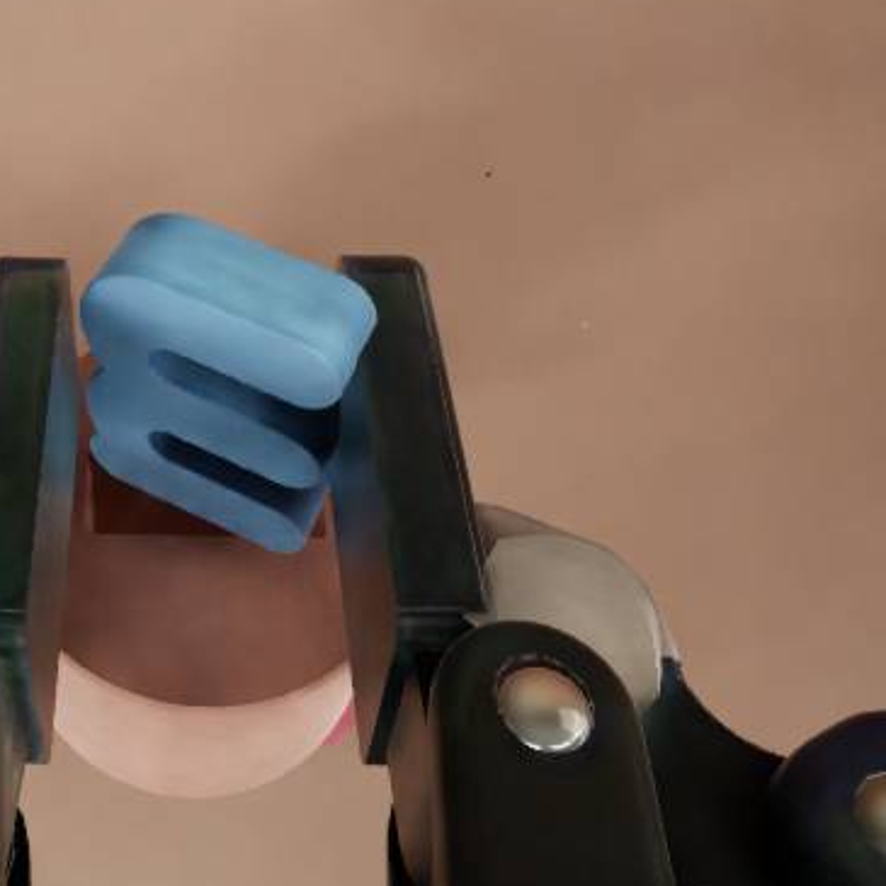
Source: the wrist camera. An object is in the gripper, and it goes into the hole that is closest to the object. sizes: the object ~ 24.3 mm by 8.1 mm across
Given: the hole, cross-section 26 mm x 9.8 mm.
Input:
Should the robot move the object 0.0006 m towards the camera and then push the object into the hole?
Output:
No. That move goes the wrong way. Twist the object 27° counterclockwise, as seen from its rear end. Shift the object 0.0006 m away from the camera. Then guide it straight in.
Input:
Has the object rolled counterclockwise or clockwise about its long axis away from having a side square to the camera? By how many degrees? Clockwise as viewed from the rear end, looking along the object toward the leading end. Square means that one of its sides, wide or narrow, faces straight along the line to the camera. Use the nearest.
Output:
20° clockwise
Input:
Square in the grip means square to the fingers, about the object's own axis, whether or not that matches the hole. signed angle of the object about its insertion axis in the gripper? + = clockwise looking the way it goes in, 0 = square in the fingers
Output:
+27°
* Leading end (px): (206, 483)
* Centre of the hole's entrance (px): (204, 494)
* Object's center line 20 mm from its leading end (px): (217, 381)
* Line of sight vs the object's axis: 28°
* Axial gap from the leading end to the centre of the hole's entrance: 0.0038 m
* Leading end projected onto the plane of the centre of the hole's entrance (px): (204, 499)
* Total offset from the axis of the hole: 0.0006 m
